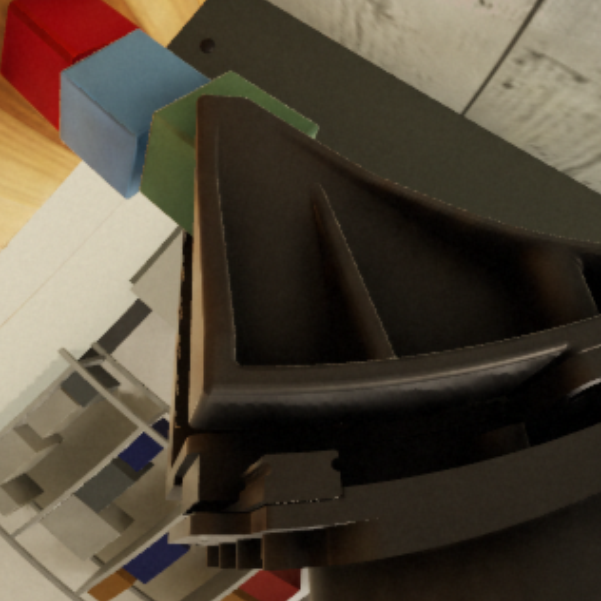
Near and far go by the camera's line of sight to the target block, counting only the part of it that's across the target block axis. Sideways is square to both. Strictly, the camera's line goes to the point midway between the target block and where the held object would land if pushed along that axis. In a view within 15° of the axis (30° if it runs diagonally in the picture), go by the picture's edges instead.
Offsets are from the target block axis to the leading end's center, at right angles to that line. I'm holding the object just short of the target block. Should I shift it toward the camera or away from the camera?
I should shift it away from the camera.
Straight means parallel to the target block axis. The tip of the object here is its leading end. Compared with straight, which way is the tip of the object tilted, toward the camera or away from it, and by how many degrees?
Away from the camera, 5.7°
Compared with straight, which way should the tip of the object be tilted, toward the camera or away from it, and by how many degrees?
Toward the camera, 5.7°
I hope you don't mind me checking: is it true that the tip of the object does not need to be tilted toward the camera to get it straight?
No
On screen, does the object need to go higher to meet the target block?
No
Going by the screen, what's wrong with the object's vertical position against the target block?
It's high
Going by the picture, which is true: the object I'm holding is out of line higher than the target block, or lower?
higher
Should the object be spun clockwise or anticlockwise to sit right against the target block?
anticlockwise
